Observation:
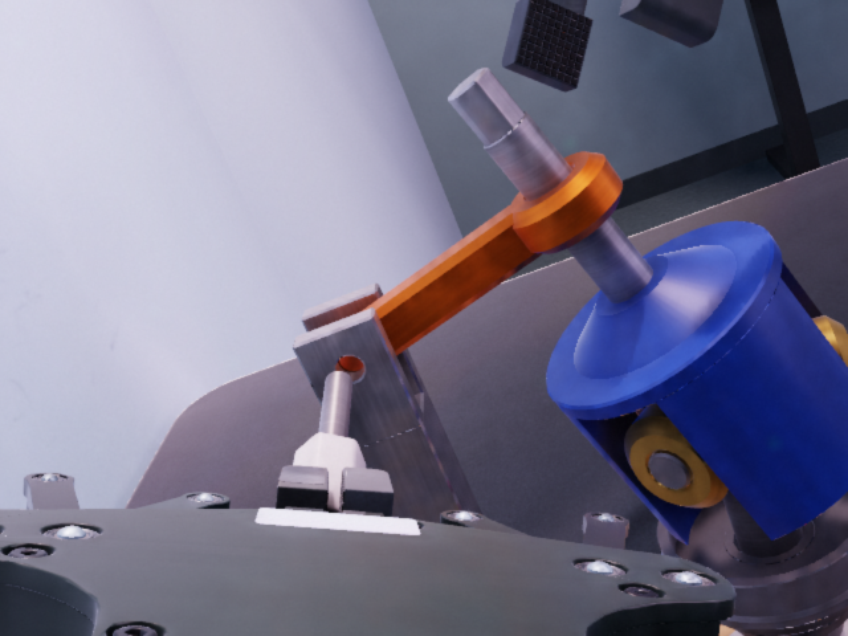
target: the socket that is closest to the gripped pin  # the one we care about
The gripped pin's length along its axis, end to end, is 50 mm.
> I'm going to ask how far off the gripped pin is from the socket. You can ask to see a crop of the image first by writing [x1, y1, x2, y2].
[270, 310, 410, 450]
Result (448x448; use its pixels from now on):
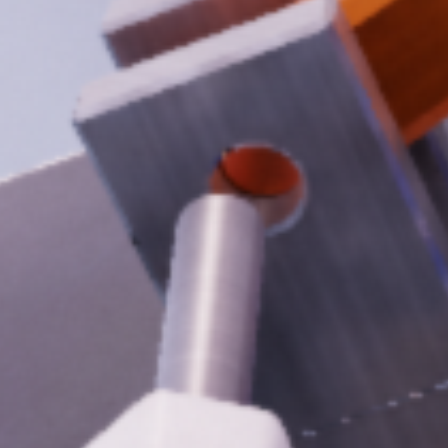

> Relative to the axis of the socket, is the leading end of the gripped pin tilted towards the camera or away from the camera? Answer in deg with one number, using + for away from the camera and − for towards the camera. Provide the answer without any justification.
-7

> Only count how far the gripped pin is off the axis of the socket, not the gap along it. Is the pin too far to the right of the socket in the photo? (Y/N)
N

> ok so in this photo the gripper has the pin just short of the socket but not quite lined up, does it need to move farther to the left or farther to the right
farther to the right

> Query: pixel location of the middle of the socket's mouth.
(256, 189)

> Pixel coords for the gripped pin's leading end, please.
(221, 223)

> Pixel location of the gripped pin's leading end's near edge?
(229, 187)

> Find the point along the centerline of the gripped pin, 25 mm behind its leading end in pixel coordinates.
(197, 444)

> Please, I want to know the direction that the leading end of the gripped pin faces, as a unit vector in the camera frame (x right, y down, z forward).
[-0.01, -0.50, 0.87]

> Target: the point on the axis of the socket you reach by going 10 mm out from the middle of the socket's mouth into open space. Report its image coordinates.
(244, 251)

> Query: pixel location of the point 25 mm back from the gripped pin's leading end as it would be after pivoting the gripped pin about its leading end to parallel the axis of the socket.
(183, 399)

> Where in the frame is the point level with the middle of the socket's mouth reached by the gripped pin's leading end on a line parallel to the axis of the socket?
(230, 183)
